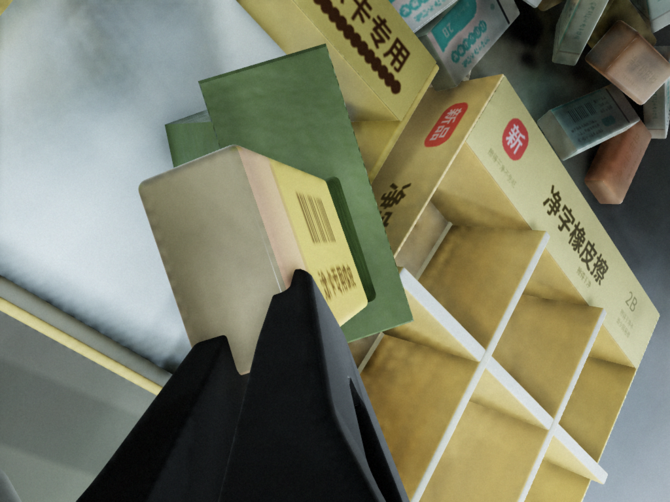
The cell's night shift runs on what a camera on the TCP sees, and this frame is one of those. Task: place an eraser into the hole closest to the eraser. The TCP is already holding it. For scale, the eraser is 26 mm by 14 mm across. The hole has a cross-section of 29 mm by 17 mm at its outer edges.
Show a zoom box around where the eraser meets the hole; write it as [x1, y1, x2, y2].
[140, 90, 460, 410]
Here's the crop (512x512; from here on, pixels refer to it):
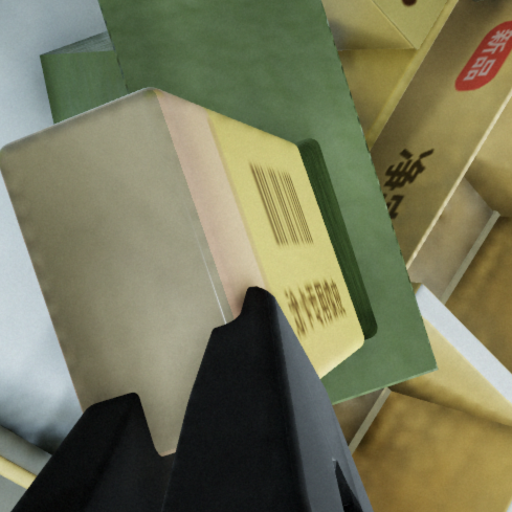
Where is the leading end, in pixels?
[278, 261]
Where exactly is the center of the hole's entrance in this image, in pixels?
[290, 254]
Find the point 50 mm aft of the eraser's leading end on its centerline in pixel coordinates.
[136, 280]
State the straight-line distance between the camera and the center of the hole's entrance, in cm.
14.7 cm
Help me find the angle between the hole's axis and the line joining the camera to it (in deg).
3.8°
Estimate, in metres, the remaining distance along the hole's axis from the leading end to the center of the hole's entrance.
Hard to tell from nearly end-on: about 0.0080 to 0.0230 m. A side view would settle it.
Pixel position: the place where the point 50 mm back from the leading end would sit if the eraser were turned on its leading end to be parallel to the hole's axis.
[315, 268]
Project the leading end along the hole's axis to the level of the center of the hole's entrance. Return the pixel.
[271, 259]
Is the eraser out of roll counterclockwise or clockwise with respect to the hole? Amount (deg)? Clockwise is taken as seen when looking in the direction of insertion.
counterclockwise, 1.8°
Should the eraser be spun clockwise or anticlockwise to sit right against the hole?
clockwise
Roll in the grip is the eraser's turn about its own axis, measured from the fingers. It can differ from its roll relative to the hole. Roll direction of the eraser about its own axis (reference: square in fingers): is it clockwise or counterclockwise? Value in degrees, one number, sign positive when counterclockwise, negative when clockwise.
2.1
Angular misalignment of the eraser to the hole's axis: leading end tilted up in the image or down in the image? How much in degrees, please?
up, 1.0°
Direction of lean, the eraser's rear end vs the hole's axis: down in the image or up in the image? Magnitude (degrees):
down, 1.0°
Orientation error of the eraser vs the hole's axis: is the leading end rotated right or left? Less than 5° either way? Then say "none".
right
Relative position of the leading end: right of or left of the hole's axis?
left
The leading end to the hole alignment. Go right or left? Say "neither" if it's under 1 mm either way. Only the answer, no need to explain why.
right
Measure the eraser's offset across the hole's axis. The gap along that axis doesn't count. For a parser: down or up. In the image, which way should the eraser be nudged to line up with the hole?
up
